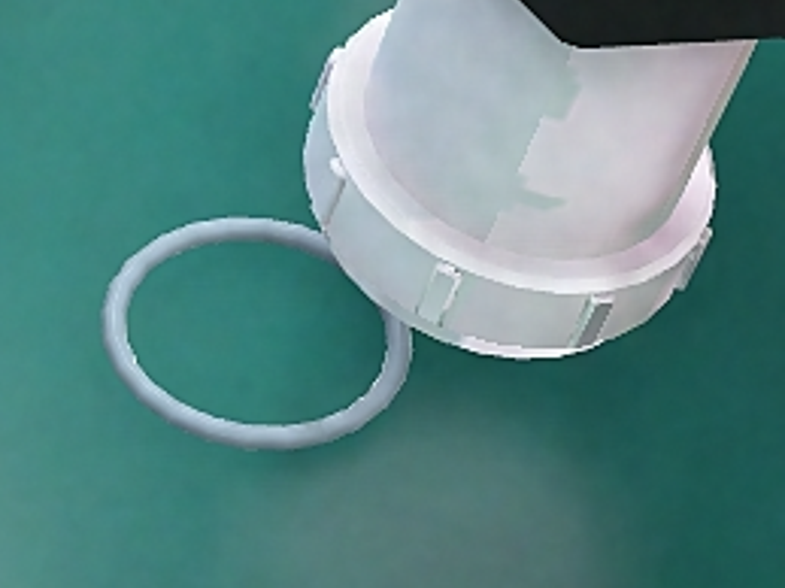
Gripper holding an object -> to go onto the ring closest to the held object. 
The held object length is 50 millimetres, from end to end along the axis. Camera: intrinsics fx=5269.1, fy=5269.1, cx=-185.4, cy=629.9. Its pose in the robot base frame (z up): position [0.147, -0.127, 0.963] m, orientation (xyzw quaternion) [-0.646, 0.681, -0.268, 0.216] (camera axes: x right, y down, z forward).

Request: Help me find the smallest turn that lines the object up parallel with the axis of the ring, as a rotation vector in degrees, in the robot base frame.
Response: [-9, 2, 0]
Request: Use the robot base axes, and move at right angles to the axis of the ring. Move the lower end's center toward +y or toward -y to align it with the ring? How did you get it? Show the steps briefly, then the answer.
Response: Move to the right ≈ -15.4 mm, along [-0.27, -0.96, 0.00]
Move away from the viewer ≈ 0.7 mm, along [0.96, -0.27, 0.00]
y: -15.4 × -0.96 + 0.7 × -0.27 = 14.6 mm
So: +y
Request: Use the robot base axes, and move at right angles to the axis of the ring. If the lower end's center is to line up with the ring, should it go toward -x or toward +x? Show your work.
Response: Move to the right ≈ -15.4 mm, along [-0.27, -0.96, 0.00]
Move away from the viewer ≈ 0.7 mm, along [0.96, -0.27, 0.00]
x: -15.4 × -0.27 + 0.7 × 0.96 = 4.8 mm
So: +x
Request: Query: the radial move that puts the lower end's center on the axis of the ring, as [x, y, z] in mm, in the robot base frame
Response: [4.8, 14.6, 0.0]
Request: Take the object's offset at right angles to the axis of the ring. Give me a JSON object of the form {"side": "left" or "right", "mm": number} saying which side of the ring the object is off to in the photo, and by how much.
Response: {"side": "right", "mm": 15.4}
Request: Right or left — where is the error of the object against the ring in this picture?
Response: Right
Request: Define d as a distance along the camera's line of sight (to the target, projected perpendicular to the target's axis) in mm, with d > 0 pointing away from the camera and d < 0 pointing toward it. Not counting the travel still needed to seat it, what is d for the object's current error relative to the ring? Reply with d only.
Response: -0.7
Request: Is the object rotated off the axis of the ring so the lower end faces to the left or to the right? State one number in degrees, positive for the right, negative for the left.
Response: -9
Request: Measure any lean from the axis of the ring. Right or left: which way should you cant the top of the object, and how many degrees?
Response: Left, 9 degrees
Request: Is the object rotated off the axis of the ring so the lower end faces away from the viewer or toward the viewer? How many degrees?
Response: 0 degrees
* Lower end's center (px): (482, 228)
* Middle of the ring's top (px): (257, 324)
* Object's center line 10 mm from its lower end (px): (522, 138)
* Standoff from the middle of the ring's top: 15.1 mm
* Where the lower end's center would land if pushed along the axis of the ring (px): (453, 365)
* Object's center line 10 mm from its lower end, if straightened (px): (502, 133)
